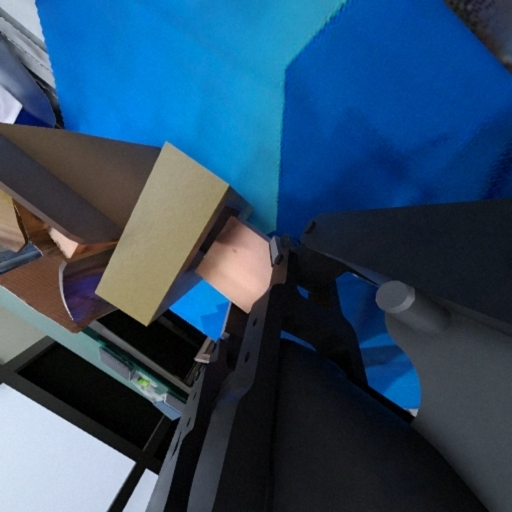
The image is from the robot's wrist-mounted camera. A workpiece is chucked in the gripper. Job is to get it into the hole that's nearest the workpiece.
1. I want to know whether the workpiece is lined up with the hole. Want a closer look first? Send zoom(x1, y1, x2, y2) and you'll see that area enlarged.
zoom(140, 150, 280, 290)
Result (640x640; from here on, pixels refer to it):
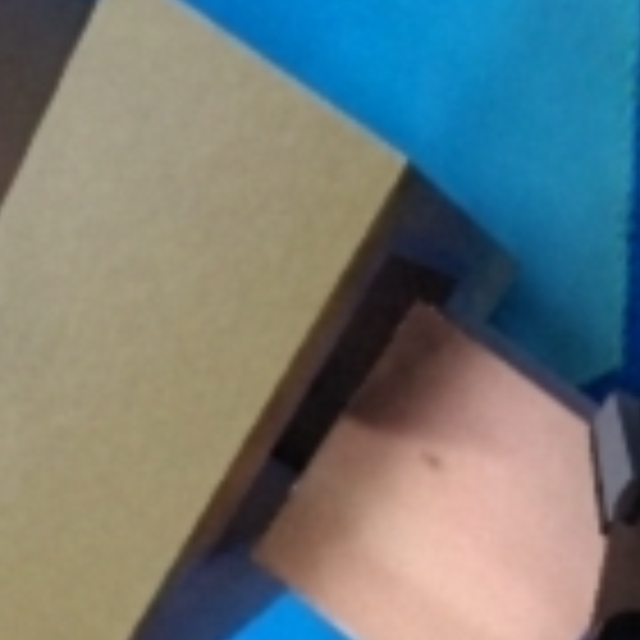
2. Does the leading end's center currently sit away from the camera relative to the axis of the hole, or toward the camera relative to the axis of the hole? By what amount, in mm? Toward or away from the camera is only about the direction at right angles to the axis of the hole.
Can't tell exactly from this view: probably between 9.0 mm away and 24.0 mm away. I'd look again from closer, or from another side.
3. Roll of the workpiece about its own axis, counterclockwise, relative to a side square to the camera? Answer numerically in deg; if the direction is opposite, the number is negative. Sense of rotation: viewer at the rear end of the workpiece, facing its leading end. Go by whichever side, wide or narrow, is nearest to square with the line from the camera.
+14
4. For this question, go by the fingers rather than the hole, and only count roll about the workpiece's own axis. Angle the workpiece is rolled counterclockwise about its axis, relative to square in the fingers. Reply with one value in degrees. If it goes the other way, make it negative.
-10
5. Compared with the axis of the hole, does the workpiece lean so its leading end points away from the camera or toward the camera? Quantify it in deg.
Away, 5 deg
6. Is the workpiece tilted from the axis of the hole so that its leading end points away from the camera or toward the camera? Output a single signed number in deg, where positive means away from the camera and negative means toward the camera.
+5
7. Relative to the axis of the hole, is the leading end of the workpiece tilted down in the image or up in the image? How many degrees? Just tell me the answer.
Up, 3 deg
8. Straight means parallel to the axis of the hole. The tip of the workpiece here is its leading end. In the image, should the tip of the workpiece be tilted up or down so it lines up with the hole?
down
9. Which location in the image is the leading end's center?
(385, 425)
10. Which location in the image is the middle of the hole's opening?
(351, 401)
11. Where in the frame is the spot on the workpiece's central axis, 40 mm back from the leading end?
(561, 558)
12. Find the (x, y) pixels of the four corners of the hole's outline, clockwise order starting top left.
(389, 252), (460, 279), (327, 493), (201, 567)
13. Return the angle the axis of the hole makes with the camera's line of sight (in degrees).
78 deg
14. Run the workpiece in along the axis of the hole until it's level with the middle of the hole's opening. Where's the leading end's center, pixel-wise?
(361, 409)
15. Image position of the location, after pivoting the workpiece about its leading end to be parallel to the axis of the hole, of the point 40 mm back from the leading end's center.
(566, 548)
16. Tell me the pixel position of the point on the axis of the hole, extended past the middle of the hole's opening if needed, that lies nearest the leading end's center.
(376, 418)
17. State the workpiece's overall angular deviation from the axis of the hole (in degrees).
6 deg
